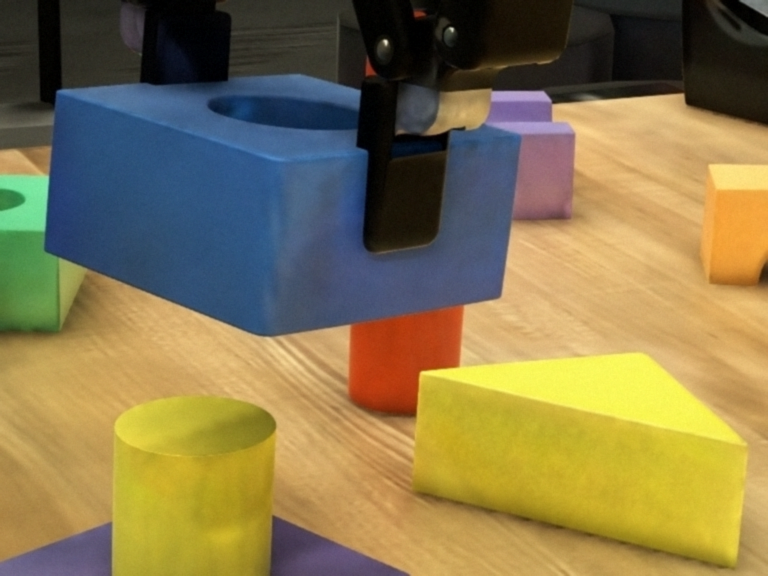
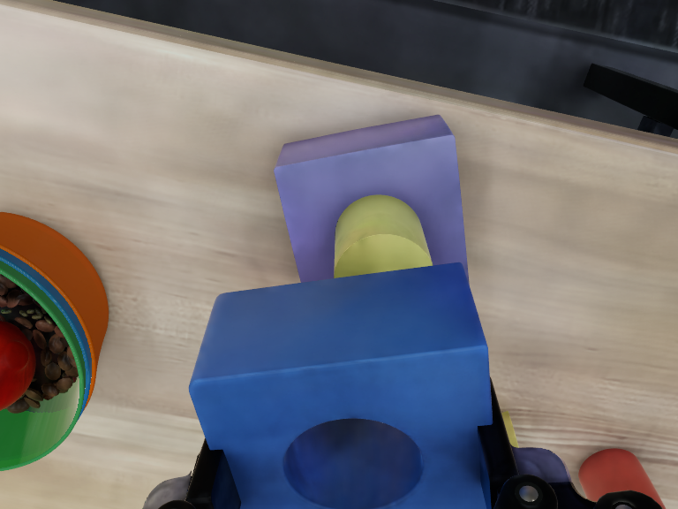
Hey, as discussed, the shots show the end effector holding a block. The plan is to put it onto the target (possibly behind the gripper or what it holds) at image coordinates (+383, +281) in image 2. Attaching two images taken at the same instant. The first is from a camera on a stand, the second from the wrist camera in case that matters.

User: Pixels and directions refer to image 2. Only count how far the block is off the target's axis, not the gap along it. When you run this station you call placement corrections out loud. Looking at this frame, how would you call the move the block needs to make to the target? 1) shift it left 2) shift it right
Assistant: 2

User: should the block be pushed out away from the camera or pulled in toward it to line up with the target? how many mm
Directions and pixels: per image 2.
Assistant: pulled in toward the camera, 13 mm

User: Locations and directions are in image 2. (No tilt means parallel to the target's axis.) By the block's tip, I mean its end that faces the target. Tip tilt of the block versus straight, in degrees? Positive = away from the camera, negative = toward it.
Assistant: -6°
